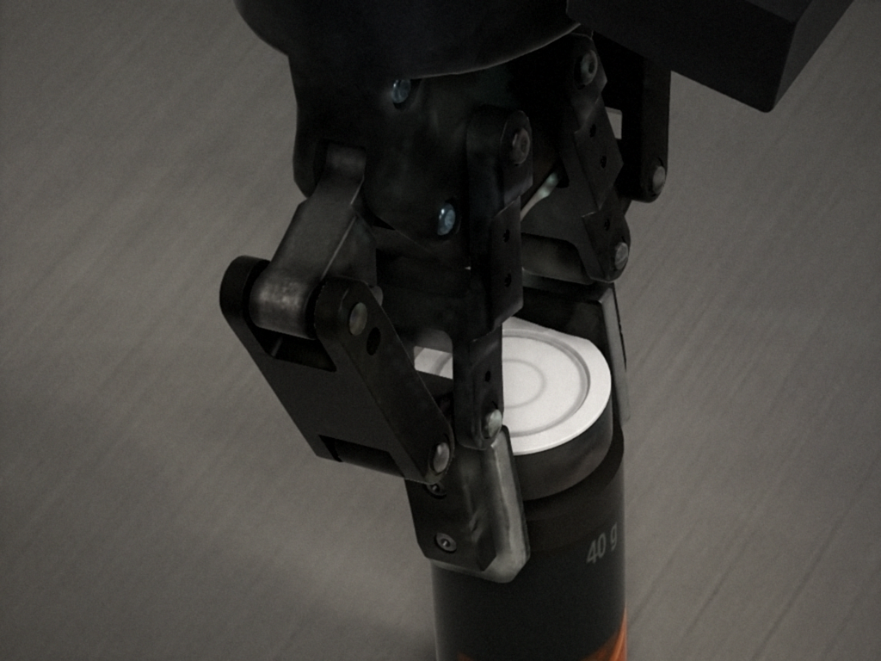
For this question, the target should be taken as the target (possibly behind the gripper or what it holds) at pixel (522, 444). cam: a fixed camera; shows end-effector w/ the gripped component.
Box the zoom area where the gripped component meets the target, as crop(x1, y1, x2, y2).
crop(270, 271, 660, 661)
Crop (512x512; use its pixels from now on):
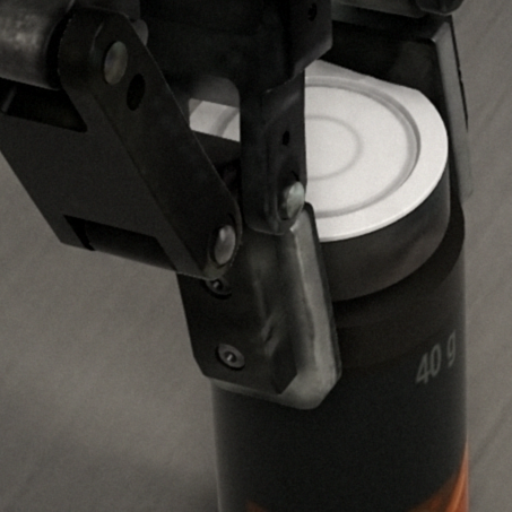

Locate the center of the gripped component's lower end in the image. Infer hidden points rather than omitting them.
[315, 210]

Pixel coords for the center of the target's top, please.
[331, 228]

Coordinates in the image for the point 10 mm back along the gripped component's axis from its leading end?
[312, 161]

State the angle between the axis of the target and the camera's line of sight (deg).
43°

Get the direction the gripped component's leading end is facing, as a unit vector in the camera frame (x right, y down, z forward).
[0.06, 0.76, 0.65]

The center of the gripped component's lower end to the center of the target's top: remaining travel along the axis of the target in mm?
3 mm

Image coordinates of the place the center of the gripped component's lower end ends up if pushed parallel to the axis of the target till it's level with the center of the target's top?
[316, 225]

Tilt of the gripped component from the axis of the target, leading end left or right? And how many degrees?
0°

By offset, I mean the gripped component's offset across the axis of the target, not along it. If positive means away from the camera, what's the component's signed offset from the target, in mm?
+1 mm

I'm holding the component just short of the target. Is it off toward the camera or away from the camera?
It's off away from the camera.

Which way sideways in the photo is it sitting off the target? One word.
left

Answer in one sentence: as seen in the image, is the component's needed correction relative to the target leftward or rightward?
Its needed correction is rightward.

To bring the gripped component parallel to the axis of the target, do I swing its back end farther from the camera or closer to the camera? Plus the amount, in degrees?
Closer, 5°

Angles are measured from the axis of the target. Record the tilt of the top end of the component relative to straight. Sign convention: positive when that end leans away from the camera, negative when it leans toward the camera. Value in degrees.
5°
